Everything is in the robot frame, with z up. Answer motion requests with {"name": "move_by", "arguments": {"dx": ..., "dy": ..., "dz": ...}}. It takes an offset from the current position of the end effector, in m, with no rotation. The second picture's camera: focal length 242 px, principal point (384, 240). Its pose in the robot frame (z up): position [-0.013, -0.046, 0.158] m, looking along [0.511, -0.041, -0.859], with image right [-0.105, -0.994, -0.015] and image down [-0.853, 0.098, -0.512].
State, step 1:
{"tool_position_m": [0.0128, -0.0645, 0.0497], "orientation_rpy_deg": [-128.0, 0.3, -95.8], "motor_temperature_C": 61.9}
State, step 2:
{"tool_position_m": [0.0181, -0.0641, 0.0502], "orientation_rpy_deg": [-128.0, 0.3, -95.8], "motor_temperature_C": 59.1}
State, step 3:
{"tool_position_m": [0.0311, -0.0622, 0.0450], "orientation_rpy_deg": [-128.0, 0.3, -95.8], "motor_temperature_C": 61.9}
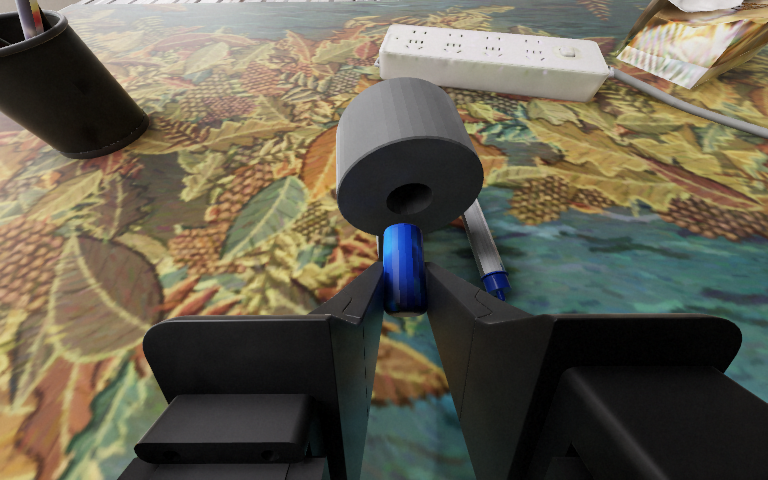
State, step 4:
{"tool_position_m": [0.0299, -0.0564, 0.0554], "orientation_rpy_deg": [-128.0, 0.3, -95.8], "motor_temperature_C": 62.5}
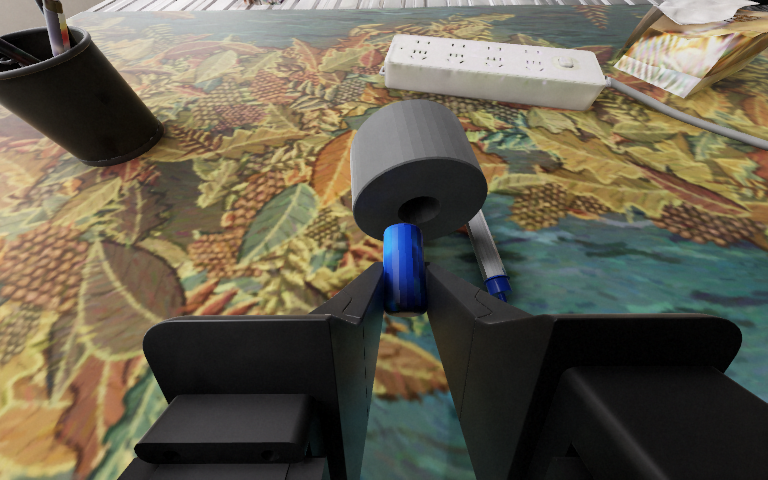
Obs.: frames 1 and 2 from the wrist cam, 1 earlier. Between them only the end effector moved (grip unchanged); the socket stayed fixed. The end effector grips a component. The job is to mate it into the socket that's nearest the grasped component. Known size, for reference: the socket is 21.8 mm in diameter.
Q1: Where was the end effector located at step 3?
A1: [0.0311, -0.0622, 0.0450]

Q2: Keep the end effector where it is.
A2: {"name": "move_by", "arguments": {"dx": 0.0000, "dy": 0.0000, "dz": 0.0000}}
